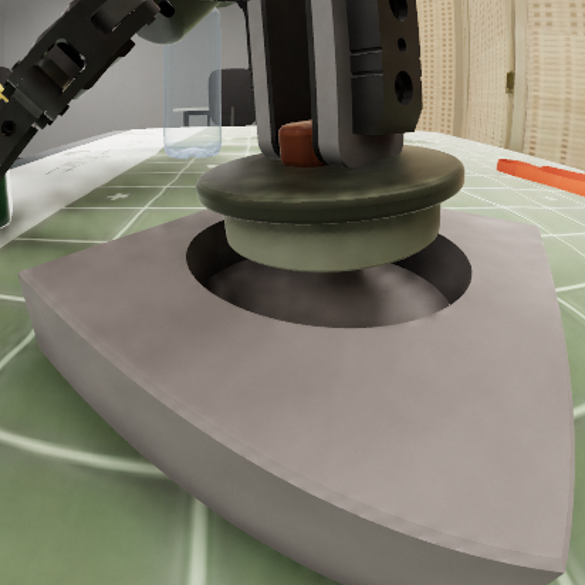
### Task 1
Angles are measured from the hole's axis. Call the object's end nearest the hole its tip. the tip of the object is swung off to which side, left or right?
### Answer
right

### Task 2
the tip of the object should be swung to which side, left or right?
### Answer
left

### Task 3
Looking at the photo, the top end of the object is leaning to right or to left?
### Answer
left

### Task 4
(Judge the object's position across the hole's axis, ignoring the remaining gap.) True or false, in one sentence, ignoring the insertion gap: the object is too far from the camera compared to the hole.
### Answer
True, it is too far from the camera.

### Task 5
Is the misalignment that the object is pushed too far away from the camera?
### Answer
Yes

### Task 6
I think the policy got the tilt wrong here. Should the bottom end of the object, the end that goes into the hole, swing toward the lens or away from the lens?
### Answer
toward

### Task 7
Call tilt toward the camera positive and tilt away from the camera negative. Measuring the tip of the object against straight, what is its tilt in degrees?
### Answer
-2°
